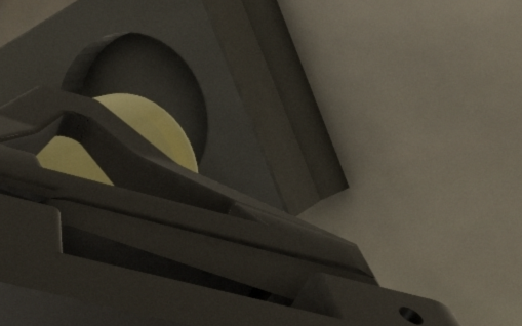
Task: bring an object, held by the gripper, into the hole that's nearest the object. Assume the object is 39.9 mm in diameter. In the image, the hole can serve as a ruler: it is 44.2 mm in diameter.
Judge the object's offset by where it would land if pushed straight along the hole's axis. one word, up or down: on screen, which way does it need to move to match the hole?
up

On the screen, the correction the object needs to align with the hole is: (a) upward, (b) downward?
(a) upward

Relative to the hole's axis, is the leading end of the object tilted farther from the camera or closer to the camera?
closer
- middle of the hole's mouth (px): (127, 120)
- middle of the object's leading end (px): (131, 172)
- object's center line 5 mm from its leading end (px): (119, 176)
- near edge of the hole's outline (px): (202, 93)
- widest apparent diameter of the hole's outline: 174 px
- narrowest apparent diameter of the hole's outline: 148 px
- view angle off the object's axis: 37.3 deg
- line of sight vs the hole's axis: 32.9 deg
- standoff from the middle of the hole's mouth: 6.0 mm
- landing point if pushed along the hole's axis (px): (143, 167)
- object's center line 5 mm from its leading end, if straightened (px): (120, 176)
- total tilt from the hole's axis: 3.5 deg
